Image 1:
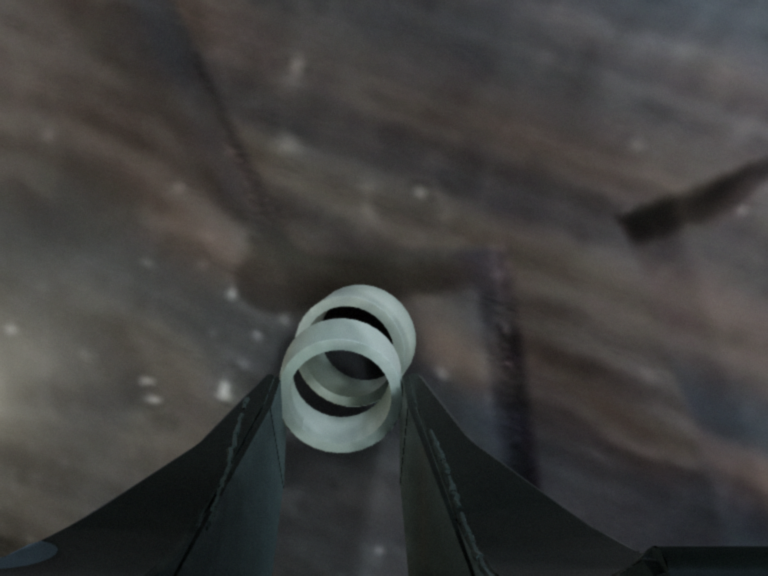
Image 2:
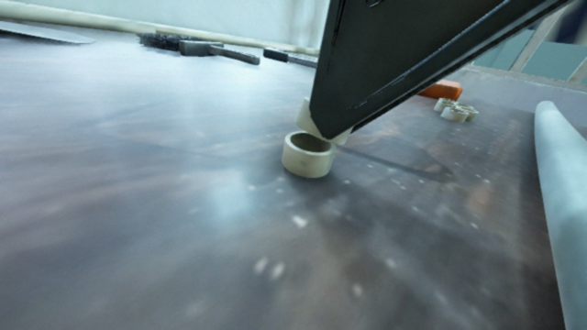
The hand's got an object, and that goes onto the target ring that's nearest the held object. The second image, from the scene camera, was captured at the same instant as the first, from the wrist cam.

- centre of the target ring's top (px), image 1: [348, 352]
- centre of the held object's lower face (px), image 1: [341, 373]
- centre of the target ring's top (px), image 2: [310, 141]
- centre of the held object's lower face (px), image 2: [319, 132]
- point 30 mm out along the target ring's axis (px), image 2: [329, 60]
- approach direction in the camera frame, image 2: [-0.16, 0.83, 0.53]
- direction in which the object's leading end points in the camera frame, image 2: [-0.38, 0.85, 0.38]
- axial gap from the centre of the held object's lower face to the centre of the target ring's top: 5.1 mm
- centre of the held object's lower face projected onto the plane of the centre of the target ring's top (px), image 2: [316, 144]
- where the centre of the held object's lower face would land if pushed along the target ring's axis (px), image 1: [349, 365]
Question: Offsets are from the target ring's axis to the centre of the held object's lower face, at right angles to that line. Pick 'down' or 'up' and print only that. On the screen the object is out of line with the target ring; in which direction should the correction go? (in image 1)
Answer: up
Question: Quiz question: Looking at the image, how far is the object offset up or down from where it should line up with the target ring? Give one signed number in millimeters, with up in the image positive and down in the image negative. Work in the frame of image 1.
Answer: -2.5 mm
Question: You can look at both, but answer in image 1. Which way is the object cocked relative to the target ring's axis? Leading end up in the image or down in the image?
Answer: up
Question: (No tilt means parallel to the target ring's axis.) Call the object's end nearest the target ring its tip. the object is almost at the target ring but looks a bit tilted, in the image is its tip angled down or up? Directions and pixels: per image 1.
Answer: its tip is angled up.
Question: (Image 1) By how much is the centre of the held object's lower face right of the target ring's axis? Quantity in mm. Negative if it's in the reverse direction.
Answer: +0.1
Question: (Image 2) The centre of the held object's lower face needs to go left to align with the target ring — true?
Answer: yes
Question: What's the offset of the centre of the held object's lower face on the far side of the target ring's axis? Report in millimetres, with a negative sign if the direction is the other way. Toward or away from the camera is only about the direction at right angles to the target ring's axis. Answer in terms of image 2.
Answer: -0.7
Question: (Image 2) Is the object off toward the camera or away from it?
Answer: toward
